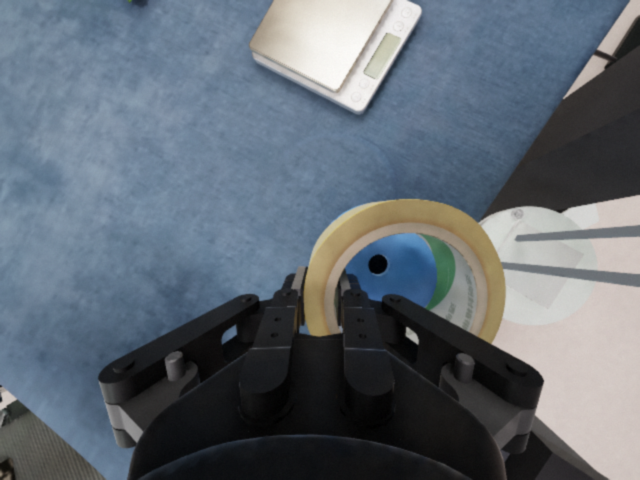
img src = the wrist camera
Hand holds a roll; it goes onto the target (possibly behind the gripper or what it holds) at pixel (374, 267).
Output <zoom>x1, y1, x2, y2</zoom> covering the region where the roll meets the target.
<zoom>300, 140, 520, 360</zoom>
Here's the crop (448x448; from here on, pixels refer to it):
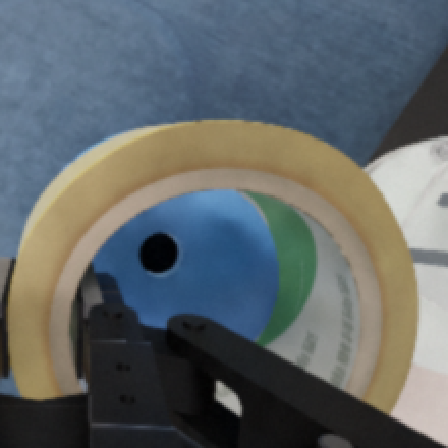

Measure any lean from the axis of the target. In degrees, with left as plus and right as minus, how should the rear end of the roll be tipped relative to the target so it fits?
+7°

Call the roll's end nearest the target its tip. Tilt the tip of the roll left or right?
Right

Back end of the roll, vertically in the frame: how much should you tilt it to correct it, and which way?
11°, up

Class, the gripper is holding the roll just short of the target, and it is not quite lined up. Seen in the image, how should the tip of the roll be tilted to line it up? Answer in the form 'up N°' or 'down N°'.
down 11°

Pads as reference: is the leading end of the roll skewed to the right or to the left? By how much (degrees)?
0°

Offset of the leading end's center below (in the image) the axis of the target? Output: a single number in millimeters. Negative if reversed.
4

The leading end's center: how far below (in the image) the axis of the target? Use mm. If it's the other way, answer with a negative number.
4

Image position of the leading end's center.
(168,276)

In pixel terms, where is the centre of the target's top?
(151,259)

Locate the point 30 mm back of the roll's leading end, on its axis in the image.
(193,306)

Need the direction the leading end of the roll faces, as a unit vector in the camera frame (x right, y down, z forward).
[0.02, -0.15, 0.99]

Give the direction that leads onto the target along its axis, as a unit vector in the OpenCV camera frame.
[0.14, 0.04, 0.99]

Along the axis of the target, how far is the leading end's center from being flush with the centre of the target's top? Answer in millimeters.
Can't tell exactly when looking along the axis: probably 23 to 44 mm. A look from the side would settle it.

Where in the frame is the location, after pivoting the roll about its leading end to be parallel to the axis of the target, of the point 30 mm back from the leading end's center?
(181,288)

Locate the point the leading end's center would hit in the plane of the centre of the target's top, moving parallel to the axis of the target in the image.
(160,269)

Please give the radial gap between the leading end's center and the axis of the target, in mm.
5 mm
